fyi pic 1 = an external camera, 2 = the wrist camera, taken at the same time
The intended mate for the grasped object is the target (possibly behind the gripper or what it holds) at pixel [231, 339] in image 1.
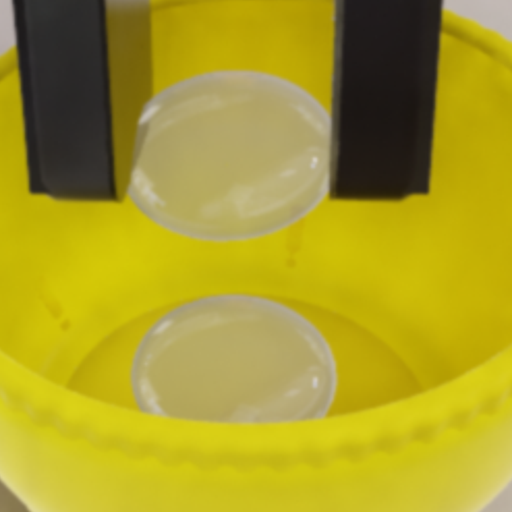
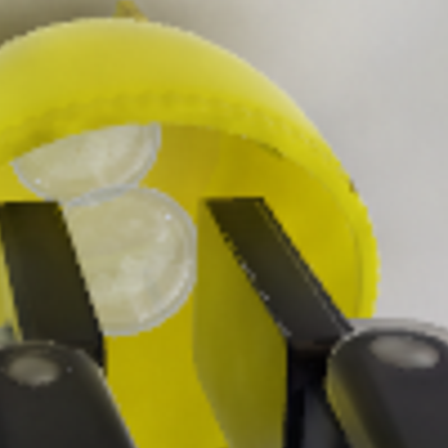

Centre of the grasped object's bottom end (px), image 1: [227, 176]
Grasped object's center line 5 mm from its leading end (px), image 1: [226, 131]
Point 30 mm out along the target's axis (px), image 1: [228, 92]
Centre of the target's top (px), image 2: [90, 162]
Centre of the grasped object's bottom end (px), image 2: [114, 248]
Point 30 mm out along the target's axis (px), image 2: [132, 318]
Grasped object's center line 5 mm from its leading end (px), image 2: [121, 275]
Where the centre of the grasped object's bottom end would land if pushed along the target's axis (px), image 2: [87, 151]
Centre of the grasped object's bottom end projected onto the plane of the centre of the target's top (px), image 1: [229, 327]
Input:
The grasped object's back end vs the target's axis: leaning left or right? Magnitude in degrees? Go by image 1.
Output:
0°
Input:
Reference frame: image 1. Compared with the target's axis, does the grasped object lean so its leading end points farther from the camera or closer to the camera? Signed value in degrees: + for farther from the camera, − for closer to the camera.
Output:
-1
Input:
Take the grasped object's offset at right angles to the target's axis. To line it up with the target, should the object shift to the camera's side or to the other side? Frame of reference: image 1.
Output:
the camera's side
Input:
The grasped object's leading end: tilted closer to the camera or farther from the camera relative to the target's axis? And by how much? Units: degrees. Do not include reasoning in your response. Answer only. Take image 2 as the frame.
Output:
1° farther
